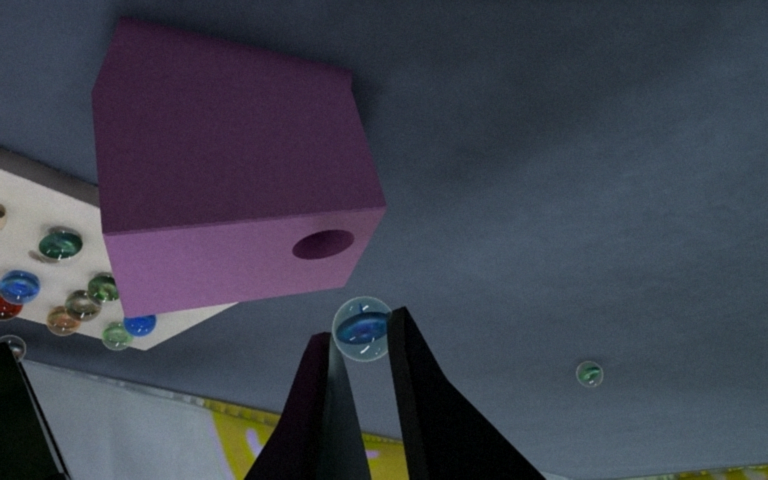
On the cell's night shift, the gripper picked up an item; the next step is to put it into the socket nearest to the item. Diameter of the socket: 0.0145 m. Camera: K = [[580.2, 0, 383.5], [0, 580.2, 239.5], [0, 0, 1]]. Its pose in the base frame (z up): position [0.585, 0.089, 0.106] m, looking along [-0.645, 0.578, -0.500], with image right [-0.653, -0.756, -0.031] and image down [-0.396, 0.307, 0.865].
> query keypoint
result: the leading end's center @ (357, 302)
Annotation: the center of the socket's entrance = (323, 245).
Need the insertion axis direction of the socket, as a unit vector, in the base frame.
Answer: [0.26, 0.16, -0.95]
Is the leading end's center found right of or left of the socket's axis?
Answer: right
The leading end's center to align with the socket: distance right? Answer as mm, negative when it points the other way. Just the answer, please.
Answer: -4
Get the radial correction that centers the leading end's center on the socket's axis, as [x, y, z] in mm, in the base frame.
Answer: [4.9, 1.3, 1.5]
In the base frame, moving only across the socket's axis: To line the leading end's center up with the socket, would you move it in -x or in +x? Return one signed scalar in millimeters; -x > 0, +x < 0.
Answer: -5
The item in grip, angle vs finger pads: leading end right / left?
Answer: left
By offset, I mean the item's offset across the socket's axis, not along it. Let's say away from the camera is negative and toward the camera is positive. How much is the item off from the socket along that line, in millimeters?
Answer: -3 mm
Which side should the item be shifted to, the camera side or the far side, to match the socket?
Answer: The camera side, 3 mm.
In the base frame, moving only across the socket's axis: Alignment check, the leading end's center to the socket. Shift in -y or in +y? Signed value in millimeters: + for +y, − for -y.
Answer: 1
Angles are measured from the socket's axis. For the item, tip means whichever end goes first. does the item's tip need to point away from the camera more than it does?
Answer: no
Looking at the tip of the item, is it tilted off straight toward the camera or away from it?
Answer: Away
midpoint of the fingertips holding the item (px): (378, 365)
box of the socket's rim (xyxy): [292, 229, 354, 259]
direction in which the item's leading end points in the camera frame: [-0.24, -0.74, 0.63]
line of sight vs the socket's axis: 65°
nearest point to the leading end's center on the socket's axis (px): (338, 303)
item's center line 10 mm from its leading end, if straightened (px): (369, 345)
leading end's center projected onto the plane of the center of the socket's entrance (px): (342, 245)
